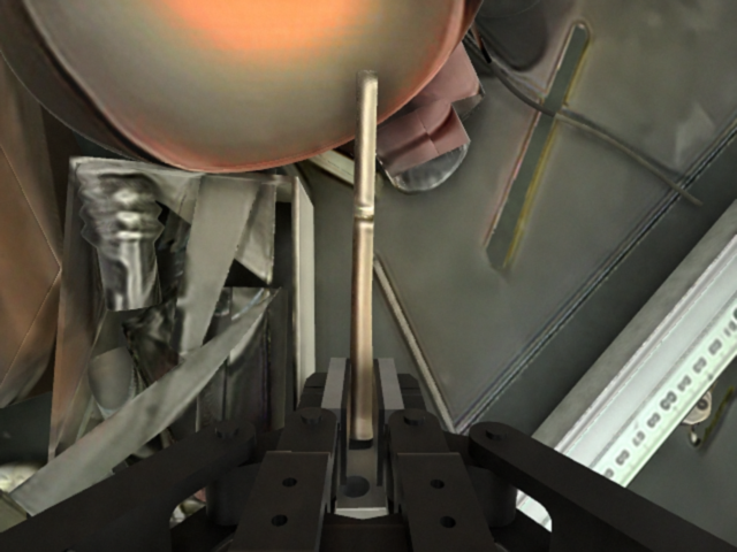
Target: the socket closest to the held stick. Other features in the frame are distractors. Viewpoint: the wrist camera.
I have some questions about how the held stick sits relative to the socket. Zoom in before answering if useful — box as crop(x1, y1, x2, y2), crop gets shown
crop(290, 350, 430, 490)
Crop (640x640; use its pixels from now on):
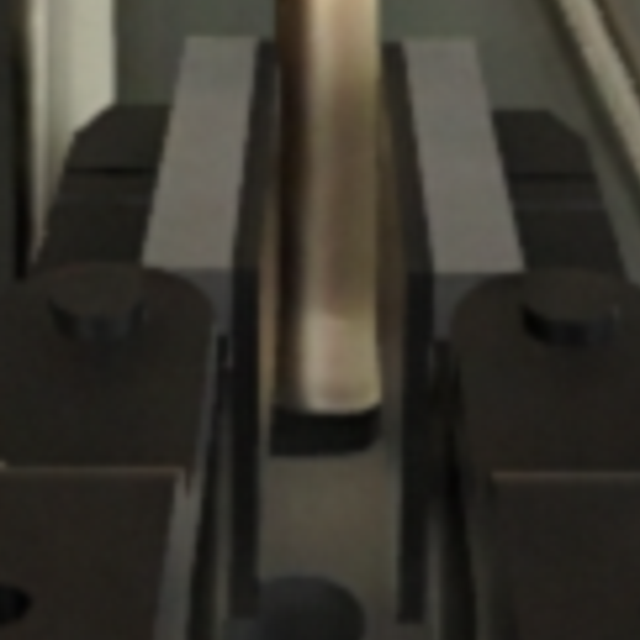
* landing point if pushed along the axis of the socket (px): (325, 400)
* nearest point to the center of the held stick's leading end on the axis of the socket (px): (299, 412)
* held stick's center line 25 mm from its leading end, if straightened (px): (321, 94)
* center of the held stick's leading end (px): (325, 396)

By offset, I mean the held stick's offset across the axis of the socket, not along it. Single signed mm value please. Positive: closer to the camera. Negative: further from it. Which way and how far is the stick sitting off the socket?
-2
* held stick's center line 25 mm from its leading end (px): (329, 87)

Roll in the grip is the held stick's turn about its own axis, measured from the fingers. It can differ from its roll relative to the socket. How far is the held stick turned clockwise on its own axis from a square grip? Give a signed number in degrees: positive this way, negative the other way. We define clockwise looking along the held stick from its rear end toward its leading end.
-1
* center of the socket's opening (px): (299, 417)

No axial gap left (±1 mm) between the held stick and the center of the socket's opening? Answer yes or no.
yes
